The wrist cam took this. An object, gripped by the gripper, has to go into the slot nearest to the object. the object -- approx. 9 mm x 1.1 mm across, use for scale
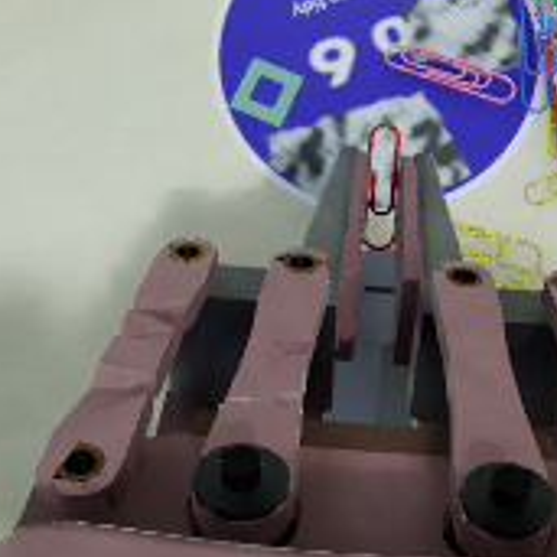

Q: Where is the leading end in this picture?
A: [377, 250]

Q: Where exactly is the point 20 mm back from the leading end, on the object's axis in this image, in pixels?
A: [384, 177]

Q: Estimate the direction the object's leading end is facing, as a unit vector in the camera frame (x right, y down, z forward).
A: [-0.10, 0.89, 0.45]

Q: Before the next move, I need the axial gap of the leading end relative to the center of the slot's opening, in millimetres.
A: 10.5

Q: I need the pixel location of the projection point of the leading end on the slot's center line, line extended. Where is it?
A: [388, 254]

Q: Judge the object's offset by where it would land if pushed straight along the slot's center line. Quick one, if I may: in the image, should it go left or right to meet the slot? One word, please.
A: right

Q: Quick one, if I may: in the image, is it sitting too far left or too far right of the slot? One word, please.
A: left

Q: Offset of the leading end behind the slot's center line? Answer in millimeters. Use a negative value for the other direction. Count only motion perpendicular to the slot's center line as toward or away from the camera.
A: 1.6

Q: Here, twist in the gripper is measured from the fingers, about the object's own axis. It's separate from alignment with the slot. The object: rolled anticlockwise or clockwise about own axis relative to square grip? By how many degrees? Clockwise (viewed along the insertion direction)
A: Unclear from this view: somewhere between 27° clockwise and 14° anticlockwise. I'd look again from closer, or from another side.

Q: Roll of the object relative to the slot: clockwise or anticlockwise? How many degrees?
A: Hard to tell from this view: probably between 11° clockwise and 30° anticlockwise. I'd look again from closer, or from another side.
